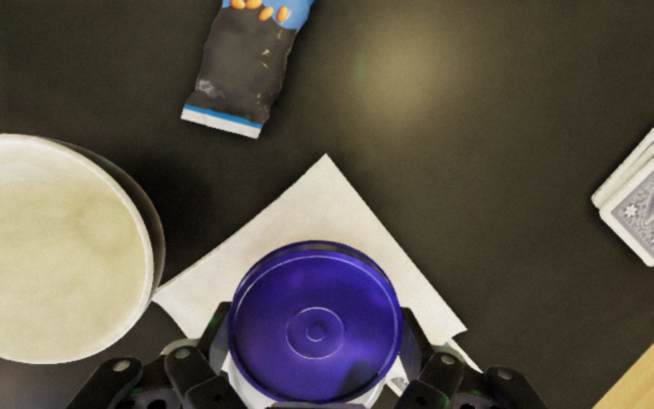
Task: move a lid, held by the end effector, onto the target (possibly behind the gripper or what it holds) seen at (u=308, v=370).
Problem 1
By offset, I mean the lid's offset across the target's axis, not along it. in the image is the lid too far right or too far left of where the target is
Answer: too far right
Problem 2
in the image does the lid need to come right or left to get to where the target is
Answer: left
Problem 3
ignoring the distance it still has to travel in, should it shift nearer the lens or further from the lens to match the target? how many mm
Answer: further from the lens, 30.8 mm
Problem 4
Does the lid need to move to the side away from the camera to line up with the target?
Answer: Yes
